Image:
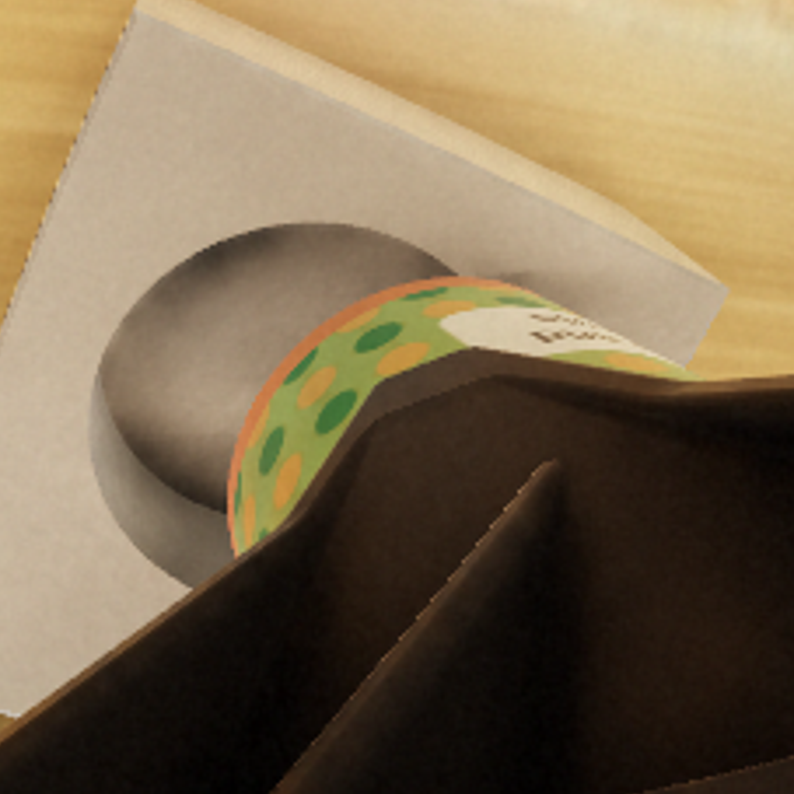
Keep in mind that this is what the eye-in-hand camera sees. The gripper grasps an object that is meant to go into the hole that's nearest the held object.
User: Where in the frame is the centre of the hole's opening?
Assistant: [307, 433]

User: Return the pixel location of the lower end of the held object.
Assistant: [440, 487]

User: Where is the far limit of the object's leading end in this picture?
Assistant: [497, 650]

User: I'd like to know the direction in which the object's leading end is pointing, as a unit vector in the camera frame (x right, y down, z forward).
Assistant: [-0.35, -0.26, 0.90]

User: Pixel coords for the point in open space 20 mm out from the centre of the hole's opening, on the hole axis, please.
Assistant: [325, 502]

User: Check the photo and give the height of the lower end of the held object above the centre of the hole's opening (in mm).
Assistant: 12.0 mm

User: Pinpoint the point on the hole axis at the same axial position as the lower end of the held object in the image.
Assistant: [317, 472]

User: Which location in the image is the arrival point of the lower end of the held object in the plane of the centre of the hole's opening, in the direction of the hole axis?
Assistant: [422, 448]

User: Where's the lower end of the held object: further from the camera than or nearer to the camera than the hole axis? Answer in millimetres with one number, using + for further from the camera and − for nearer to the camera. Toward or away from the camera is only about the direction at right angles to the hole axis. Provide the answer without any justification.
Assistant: 8.8

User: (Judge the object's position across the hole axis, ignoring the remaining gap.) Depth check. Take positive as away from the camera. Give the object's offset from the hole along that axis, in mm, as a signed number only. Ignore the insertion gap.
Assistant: +8.8

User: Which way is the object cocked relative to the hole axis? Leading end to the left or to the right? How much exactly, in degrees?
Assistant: left, 9°

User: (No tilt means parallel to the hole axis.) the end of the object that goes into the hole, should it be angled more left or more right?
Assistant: right

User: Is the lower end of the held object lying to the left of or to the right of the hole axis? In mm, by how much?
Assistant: right, 15.3 mm

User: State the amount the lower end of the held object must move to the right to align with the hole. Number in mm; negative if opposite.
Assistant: -15.3

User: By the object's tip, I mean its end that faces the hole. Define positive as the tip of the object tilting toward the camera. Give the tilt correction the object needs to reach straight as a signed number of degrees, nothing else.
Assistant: 4

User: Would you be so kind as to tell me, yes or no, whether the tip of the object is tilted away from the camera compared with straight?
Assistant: Yes
